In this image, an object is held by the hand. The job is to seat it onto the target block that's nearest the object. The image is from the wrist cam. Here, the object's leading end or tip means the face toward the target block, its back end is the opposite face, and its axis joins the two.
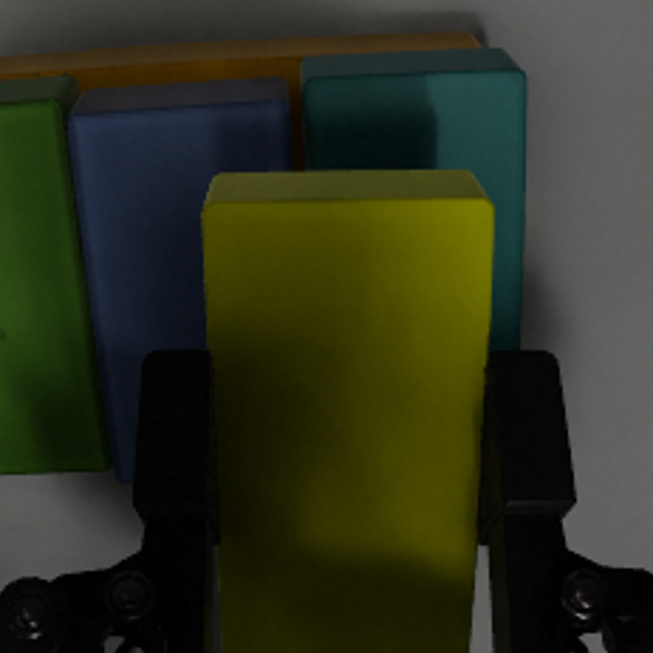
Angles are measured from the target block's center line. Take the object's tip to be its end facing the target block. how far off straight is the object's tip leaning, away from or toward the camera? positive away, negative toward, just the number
+6°
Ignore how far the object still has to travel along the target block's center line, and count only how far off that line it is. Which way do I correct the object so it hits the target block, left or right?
left
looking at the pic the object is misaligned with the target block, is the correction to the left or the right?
to the left
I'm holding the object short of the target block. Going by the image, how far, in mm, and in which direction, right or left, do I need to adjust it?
19.9 mm, left
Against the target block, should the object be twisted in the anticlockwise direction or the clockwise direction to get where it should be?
anticlockwise
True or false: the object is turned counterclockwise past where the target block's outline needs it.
False
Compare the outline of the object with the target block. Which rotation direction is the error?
Clockwise
